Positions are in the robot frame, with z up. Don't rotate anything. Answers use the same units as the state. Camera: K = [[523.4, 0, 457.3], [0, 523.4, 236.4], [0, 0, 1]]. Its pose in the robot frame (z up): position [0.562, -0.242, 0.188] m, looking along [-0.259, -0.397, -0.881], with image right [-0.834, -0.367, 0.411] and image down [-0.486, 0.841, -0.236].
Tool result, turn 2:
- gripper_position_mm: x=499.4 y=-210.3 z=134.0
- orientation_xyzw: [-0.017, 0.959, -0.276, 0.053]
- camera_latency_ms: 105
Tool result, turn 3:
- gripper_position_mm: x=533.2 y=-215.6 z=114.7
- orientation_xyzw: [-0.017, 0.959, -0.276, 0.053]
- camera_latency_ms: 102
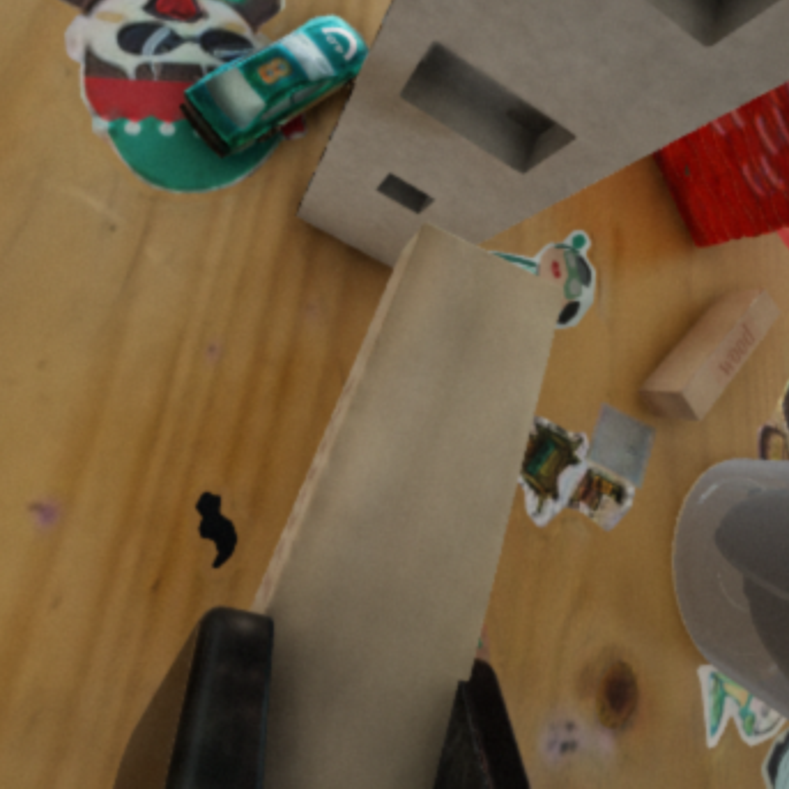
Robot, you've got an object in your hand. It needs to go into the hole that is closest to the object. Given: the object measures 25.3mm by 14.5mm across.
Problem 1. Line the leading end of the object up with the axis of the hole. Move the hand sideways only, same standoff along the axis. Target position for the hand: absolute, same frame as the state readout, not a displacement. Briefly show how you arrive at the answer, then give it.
Now at x=533.2 y=-215.6 z=114.7
Move by x=10.3 y=0.0 z=-1.2
x: 533.2 + 10.3 = 543.5
y: -215.6 + 0.0 = -215.6
z: 114.7 - 1.2 = 113.5
Final answer: x=543.5 y=-215.6 z=113.5
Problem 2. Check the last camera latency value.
102 ms
